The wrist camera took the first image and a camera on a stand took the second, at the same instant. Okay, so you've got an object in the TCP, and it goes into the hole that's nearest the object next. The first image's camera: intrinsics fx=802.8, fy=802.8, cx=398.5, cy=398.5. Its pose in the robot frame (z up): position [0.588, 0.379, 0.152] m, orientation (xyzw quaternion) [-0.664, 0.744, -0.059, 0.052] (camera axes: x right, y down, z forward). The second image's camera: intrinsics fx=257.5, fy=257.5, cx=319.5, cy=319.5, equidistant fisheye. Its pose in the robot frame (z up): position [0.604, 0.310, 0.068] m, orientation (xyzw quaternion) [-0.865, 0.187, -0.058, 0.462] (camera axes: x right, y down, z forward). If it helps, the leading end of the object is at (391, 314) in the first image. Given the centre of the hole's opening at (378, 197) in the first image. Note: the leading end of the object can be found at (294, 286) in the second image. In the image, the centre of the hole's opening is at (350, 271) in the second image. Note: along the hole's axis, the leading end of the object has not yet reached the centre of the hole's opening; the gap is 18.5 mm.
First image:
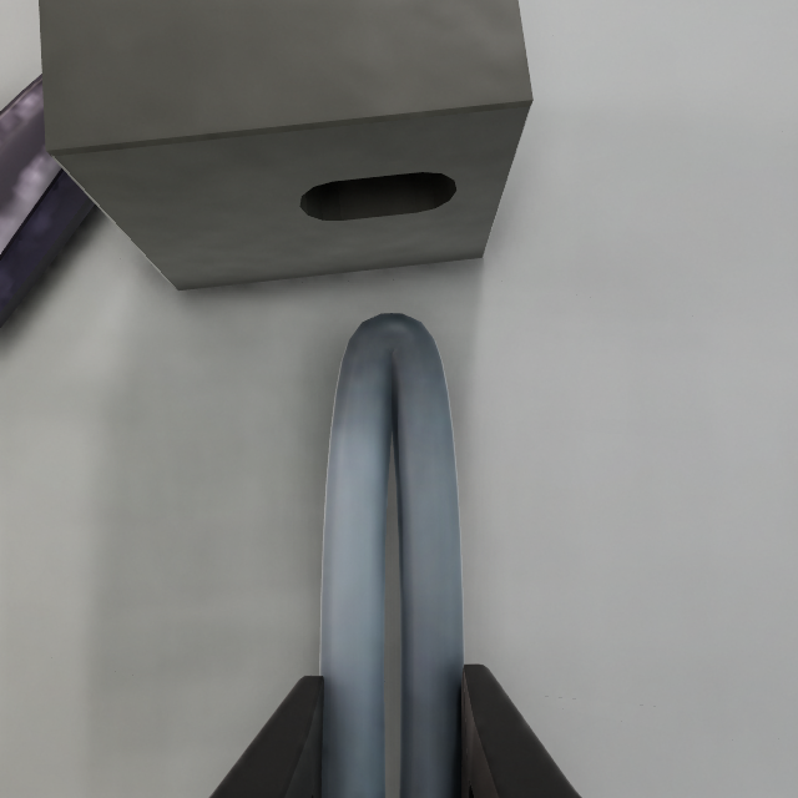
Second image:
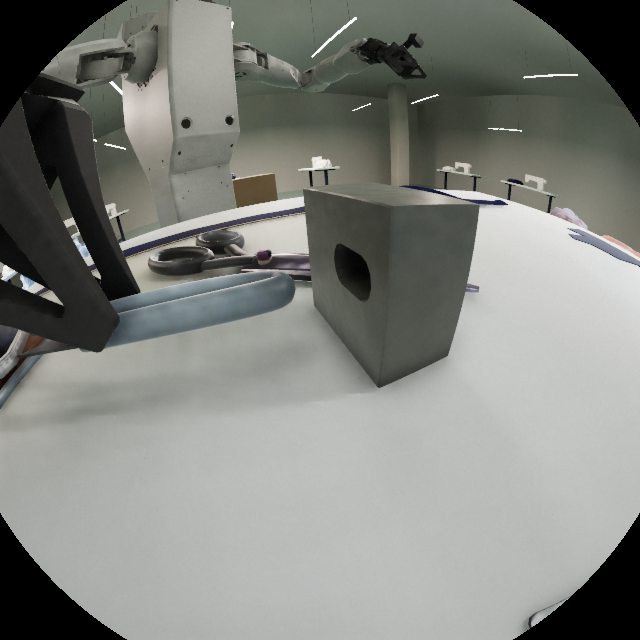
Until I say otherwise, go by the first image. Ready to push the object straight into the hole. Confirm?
No. Tilt the object's back end 6 deg right and 3 deg farther from the camera, pivoting on its leading end. Then slide it straight in.
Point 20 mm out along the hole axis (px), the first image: (392, 322)
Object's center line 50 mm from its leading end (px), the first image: (392, 658)
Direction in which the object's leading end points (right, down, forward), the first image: [0.00, -0.98, 0.20]
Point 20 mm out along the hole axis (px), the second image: (289, 285)
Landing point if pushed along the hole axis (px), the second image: (350, 273)
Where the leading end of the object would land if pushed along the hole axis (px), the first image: (378, 199)
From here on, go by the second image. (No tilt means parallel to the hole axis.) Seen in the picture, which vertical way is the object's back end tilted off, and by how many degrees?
Up, 5°
